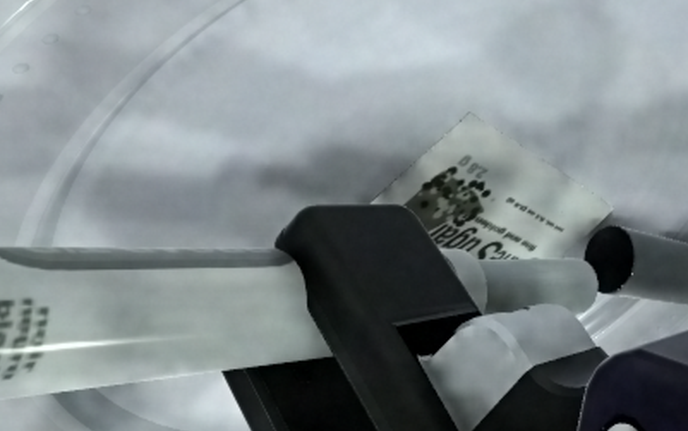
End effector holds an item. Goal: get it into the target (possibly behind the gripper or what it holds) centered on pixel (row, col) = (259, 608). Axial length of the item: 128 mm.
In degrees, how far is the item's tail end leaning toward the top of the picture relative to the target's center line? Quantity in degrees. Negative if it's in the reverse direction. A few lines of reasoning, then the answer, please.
Leading end at (575,286)
50 mm back along its center line: (391,297)
If it were straight, that would be at (362,254)
The difference has a component of 36.2 px toward the bottom of the picture
At about 6.85 px/mm, that's 36.2 / 6.85 = 5.3 mm
Its tail end leans asin(5.3 / 50) = 6° that way, so its leading end points toward the top of the picture
Final answer: -6

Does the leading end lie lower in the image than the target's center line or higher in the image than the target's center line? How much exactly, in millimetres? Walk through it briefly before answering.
Leading end at (575,286), target at (608,259)
Gap along the axis ≈ 11.9 mm
Pushed straight in, it lands at (613,291)
Its miss has a component of 31.5 px toward the bottom of the picture
Scale that way ≈ 4.88 px/mm
Offset = 31.5 / 4.88 = 6.5 mm
Final answer: 6.5 mm lower

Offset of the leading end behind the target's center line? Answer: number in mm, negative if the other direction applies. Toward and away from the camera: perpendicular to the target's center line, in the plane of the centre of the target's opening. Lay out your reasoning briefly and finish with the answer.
Leading end at (575,286), target at (608,259)
Gap along the axis ≈ 11.9 mm
Pushed straight in, it lands at (613,291)
Its miss has a component of 9.7 px toward the viewer
Scale that way ≈ 3.59 px/mm
Offset = 9.7 / 3.59 = 2.7 mm
Final answer: -2.7

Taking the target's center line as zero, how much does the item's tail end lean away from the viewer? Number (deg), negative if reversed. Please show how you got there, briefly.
If it were straight, the item would be seen about 42° from end-on
It's seen about 33° from end-on
Its tail end leans 42 - 33 = 9° toward the viewer, so its leading end points away from the viewer
Final answer: -9
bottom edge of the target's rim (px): (603,292)
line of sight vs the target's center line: 41°
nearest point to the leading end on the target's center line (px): (571,251)
